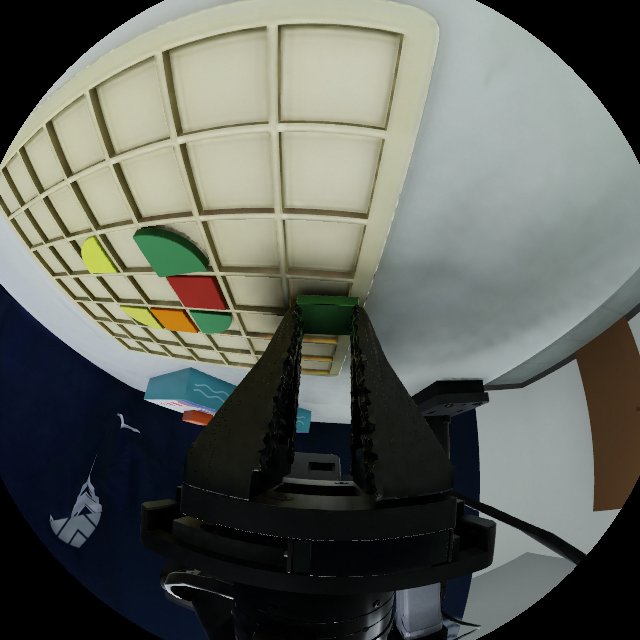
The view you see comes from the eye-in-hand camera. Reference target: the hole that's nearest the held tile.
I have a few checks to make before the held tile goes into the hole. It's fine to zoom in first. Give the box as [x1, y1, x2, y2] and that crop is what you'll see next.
[270, 220, 430, 380]
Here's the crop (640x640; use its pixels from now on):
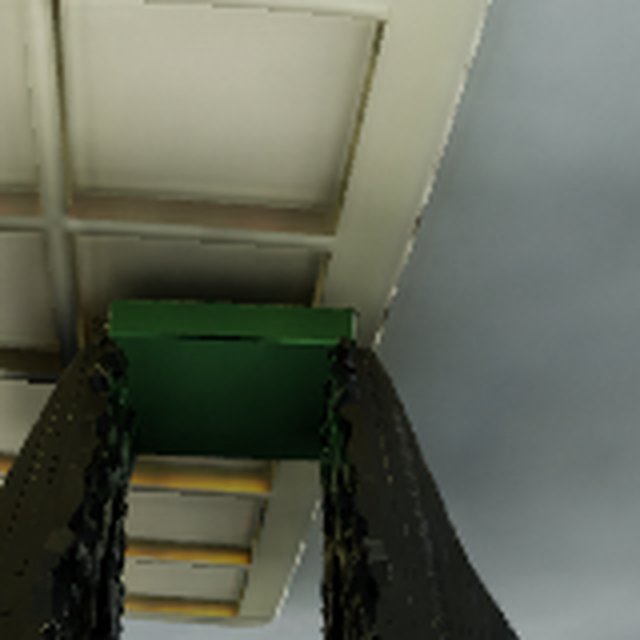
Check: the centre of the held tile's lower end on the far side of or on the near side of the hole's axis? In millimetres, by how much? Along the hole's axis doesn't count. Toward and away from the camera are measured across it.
Far side, 5.1 mm
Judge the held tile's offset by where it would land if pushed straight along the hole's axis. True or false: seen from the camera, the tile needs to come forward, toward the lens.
True
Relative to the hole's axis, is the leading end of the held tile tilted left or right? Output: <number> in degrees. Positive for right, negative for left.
-0.8
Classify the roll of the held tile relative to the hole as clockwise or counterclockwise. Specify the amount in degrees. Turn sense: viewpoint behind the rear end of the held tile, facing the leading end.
Counterclockwise, 2.5 degrees
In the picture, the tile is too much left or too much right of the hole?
Too much right
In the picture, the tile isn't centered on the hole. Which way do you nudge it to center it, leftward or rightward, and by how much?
Leftward, 4.4 mm
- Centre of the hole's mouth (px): [193, 319]
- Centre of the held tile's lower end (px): [229, 370]
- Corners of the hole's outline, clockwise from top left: [66, 231], [332, 251], [298, 391], [80, 375]
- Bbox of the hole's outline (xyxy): [66, 231, 332, 391]
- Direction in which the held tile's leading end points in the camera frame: [0.05, -0.85, 0.53]
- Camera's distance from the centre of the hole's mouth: 11.2 cm
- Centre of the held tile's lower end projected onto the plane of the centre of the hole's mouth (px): [230, 346]
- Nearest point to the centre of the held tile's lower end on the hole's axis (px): [192, 343]
